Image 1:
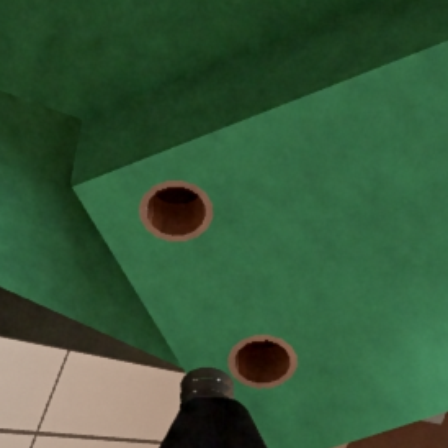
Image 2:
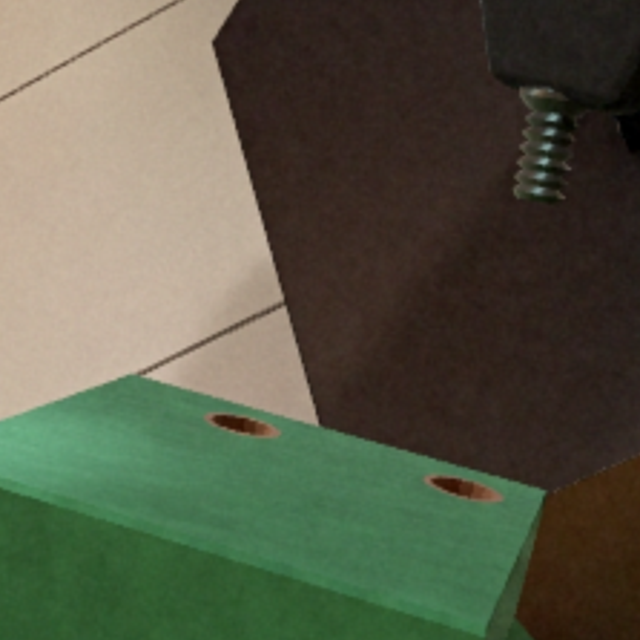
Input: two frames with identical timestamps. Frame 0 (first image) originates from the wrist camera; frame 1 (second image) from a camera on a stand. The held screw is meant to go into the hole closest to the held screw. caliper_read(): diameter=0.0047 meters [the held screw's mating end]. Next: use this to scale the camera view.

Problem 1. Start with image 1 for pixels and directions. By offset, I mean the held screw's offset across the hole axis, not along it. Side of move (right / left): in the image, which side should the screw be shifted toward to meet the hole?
Left
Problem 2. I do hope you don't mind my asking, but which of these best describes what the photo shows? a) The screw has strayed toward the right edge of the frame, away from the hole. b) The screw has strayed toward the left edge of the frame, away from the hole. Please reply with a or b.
a
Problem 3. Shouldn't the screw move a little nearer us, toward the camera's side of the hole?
No
